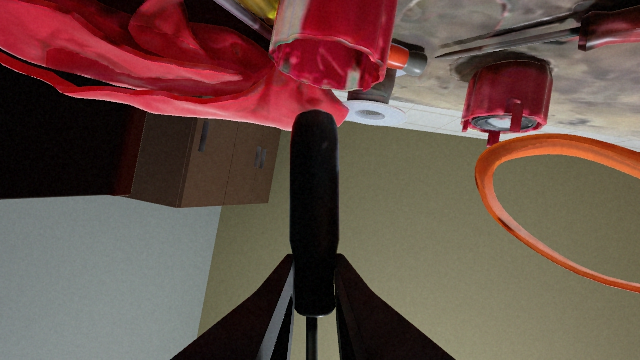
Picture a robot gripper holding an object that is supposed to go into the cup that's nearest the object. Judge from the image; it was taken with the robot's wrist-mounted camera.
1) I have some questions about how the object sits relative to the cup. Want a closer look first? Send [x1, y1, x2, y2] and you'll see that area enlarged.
[140, 0, 470, 330]
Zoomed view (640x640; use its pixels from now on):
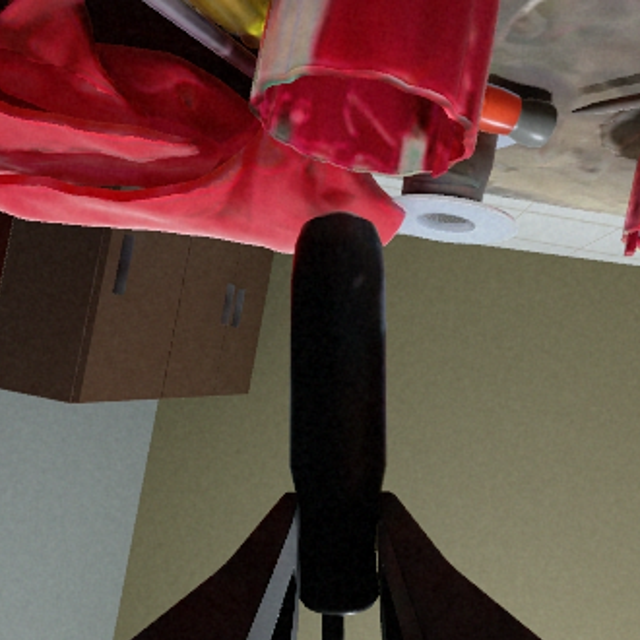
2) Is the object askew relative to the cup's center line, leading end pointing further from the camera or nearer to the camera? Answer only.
further
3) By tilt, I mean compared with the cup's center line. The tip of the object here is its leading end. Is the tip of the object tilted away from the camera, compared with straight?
Yes
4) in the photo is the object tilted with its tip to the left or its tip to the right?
left
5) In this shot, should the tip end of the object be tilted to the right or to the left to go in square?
It should be tilted to the right.
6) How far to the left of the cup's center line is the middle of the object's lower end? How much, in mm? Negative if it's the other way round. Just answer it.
1.9
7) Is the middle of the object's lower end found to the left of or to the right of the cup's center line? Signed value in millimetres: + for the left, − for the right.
1.9
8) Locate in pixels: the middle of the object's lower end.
[338, 218]
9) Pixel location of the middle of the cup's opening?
[362, 132]
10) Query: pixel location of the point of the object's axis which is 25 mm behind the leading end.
[339, 330]
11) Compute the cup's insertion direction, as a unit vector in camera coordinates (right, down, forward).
[0.17, -0.98, 0.03]
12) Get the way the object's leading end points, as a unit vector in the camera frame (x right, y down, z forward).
[0.00, -0.99, 0.12]
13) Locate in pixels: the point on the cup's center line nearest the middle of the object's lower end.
[347, 220]
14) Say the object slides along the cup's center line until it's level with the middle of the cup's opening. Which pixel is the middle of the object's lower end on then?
[354, 130]
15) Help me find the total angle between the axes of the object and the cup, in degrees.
11
